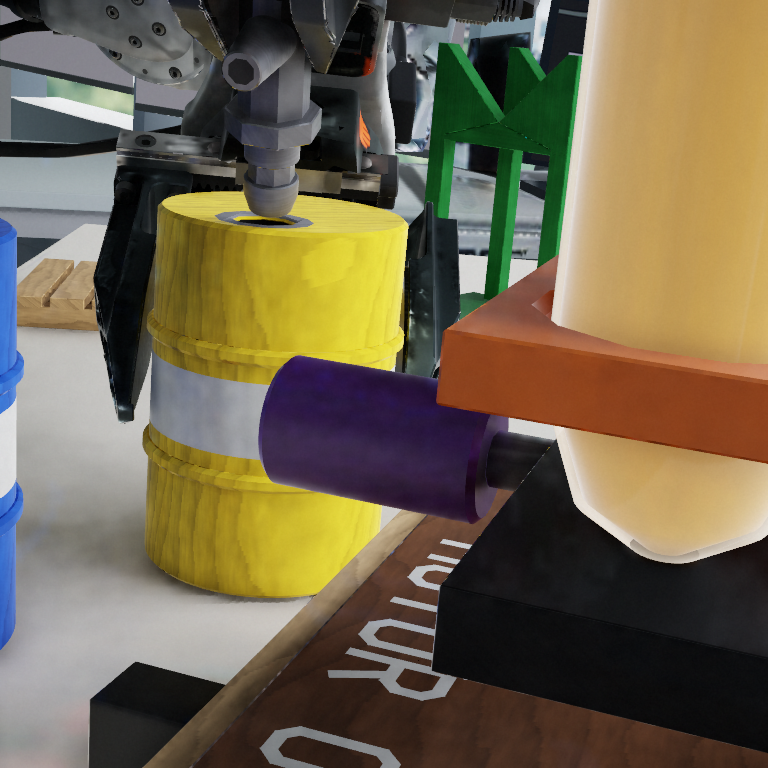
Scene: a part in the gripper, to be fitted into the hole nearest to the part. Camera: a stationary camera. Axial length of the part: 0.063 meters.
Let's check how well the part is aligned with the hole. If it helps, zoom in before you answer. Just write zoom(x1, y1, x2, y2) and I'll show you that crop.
zoom(90, 10, 400, 320)
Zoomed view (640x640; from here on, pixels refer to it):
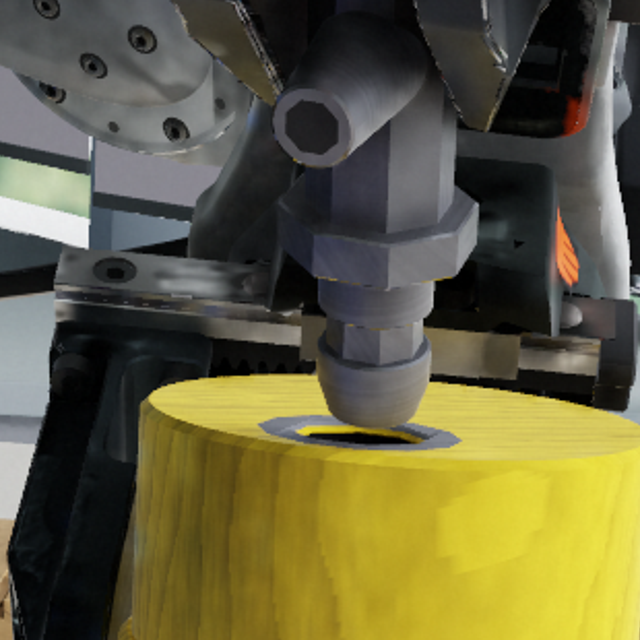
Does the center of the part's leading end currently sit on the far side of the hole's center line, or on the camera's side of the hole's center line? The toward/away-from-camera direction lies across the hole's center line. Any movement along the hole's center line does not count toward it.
Camera's side
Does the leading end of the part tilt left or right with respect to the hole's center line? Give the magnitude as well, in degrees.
1° right
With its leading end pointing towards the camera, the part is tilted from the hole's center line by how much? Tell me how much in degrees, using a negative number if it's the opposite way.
-20
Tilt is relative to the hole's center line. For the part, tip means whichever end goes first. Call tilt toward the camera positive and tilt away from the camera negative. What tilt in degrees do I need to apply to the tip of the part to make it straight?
+20°
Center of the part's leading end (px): (372, 408)
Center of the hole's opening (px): (360, 433)
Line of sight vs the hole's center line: 81°
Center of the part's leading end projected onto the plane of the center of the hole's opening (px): (370, 446)
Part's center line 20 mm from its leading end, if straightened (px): (383, 219)
